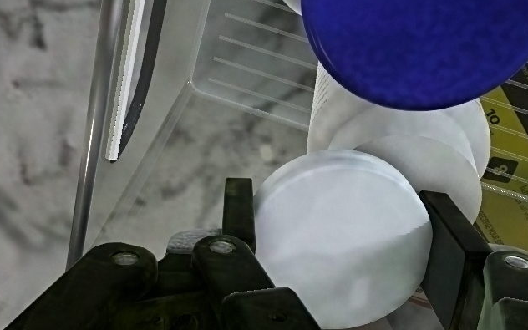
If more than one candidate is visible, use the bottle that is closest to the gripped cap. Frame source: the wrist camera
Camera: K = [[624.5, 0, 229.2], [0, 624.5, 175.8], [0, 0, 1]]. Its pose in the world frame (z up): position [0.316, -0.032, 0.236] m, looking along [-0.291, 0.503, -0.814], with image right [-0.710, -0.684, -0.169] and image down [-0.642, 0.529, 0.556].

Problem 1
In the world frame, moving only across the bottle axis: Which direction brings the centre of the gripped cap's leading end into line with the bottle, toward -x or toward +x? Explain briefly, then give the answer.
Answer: Move to the right ≈ 17.7 mm, along [-0.62, -0.78, 0.00]
Move further from the camera ≈ -3.6 mm, along [-0.78, 0.62, 0.00]
x: 17.7 × -0.62 + -3.6 × -0.78 = -8.2 mm
Answer: -x
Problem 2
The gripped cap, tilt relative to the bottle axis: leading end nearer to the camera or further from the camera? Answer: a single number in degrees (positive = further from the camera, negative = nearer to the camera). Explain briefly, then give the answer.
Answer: Leading end at (332, 231)
10 mm back along its center line: (338, 250)
If it were straight, that would be at (330, 256)
The difference has a component of 5.4 px nearer to the camera
At about 3.07 px/mm, that's 5.4 / 3.07 = 1.8 mm
Its rear end leans asin(1.8 / 10) = 10° that way, so its leading end points further from the camera
Answer: 10
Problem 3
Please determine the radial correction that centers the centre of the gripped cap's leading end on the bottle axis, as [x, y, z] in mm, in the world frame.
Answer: [-8.1, -16.1, 0.0]
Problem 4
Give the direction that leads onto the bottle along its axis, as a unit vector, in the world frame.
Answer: [0.00, 0.00, -1.00]
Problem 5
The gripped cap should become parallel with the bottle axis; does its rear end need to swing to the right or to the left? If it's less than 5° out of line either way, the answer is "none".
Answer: left
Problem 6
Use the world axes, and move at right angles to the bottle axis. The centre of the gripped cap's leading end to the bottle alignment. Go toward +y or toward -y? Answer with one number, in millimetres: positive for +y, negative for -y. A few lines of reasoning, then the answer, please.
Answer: Move to the right ≈ 17.7 mm, along [-0.62, -0.78, 0.00]
Move further from the camera ≈ -3.6 mm, along [-0.78, 0.62, 0.00]
y: 17.7 × -0.78 + -3.6 × 0.62 = -16.0 mm
Answer: -16.0
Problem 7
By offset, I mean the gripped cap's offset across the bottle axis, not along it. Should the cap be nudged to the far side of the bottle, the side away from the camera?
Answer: No
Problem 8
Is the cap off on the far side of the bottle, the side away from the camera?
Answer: Yes
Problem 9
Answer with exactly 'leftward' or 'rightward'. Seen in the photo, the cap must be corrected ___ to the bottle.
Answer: rightward
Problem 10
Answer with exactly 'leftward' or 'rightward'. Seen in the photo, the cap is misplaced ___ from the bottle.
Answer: leftward
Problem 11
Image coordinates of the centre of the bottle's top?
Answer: (400, 201)
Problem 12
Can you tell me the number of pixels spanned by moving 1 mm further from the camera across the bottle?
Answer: 3.1
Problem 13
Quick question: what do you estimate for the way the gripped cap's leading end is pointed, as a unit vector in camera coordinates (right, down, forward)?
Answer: [0.00, -0.39, 0.92]
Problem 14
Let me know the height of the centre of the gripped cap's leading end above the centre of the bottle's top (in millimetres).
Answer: 8.4 mm
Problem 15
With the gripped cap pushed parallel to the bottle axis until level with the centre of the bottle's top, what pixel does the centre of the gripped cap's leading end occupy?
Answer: (333, 212)
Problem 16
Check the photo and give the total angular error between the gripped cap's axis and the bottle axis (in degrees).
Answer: 15°
